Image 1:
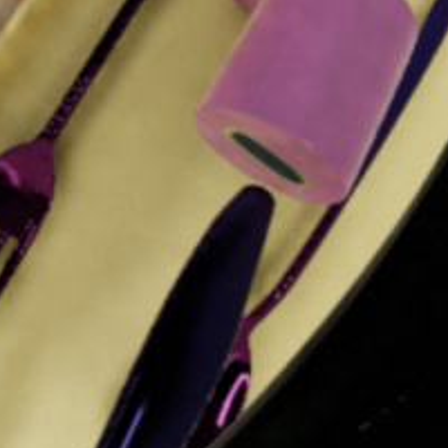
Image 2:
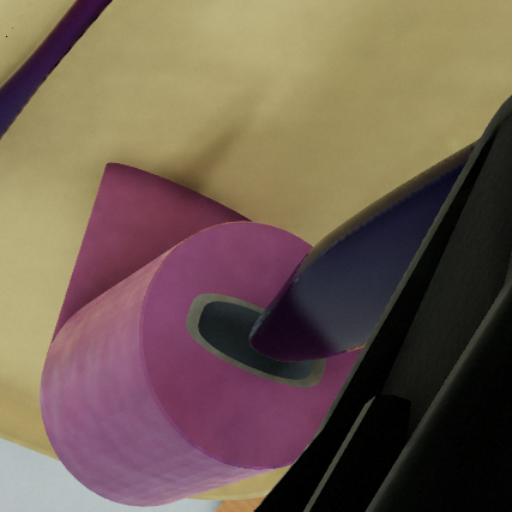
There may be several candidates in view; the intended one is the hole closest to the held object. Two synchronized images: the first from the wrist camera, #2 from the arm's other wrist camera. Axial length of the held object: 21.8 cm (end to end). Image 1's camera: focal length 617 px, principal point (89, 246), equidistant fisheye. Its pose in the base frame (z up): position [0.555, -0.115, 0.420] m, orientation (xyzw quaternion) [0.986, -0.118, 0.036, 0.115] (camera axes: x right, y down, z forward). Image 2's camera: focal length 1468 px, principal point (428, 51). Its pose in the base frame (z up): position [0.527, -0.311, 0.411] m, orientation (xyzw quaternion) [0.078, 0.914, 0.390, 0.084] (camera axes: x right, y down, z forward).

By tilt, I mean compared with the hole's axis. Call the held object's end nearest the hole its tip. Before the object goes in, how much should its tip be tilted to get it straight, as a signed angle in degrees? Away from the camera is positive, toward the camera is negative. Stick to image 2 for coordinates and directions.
-4°
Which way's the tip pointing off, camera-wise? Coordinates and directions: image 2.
Away from the camera.
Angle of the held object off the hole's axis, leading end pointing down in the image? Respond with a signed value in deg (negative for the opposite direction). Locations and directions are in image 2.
3
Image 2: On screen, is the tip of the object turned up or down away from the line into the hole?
down
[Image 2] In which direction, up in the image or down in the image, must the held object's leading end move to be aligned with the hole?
up
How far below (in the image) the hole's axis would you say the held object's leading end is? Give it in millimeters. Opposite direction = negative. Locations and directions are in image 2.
1.5
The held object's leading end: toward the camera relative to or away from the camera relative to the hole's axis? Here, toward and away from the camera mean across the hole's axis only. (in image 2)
toward
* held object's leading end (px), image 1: (263, 187)
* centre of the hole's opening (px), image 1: (268, 158)
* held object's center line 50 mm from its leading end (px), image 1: (157, 409)
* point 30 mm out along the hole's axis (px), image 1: (200, 281)
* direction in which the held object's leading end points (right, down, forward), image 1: [0.44, -0.89, 0.07]
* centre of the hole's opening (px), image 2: (258, 340)
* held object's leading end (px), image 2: (268, 347)
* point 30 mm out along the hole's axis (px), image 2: (357, 292)
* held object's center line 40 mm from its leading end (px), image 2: (390, 270)
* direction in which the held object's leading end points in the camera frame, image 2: [-0.46, 0.39, 0.80]
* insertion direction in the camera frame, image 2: [-0.53, 0.36, 0.77]
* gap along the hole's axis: 6.8 mm
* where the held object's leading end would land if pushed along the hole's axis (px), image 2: (248, 357)
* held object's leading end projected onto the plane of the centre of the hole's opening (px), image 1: (277, 159)
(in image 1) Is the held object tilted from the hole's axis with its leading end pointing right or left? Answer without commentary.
left
